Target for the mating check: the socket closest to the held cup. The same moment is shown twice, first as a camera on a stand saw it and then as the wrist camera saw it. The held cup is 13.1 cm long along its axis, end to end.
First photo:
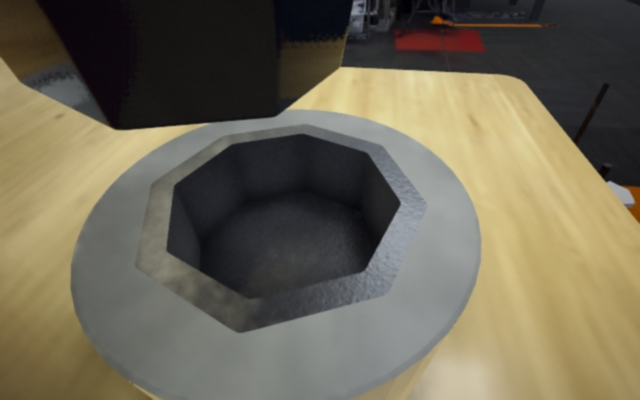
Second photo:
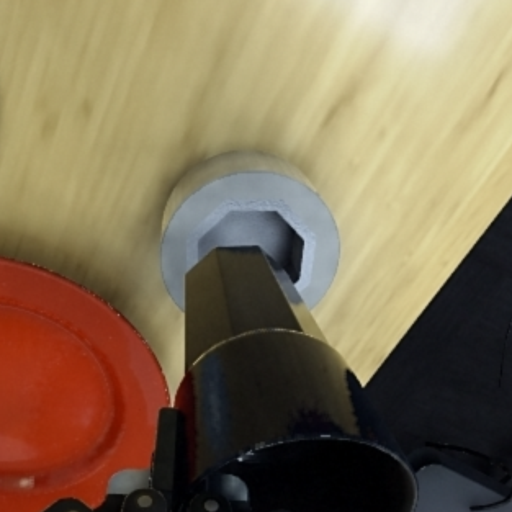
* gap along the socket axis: 38.2 mm
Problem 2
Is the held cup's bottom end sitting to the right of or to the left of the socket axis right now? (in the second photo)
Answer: left
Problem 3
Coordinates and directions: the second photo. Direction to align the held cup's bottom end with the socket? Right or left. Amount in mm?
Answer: right, 11.8 mm
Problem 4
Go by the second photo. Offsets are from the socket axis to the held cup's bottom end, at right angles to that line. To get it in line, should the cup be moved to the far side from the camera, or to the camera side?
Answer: To the far side from the camera, 4.6 mm.
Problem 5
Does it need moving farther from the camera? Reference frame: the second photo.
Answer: Yes.
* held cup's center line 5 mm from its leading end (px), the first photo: (192, 23)
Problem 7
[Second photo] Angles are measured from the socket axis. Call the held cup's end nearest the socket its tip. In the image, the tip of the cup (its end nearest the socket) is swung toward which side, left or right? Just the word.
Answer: left
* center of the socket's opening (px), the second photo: (250, 260)
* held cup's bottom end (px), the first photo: (198, 52)
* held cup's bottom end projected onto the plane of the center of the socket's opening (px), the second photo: (228, 258)
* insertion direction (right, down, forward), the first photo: [0.01, 0.73, 0.68]
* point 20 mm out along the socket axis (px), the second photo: (254, 276)
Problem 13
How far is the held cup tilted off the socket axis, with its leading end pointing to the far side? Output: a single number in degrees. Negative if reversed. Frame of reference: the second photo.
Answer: -6
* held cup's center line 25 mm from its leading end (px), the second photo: (241, 318)
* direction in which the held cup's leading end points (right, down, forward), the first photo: [-0.07, 0.68, 0.73]
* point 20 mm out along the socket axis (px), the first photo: (275, 130)
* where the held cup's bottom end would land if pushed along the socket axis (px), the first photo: (237, 198)
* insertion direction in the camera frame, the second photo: [-0.04, -0.50, 0.87]
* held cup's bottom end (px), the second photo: (234, 289)
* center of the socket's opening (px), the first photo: (283, 193)
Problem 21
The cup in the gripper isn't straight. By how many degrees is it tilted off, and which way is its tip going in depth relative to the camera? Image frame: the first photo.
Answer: 5°, tip away from the camera
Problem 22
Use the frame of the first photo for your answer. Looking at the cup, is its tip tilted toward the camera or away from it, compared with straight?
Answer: away
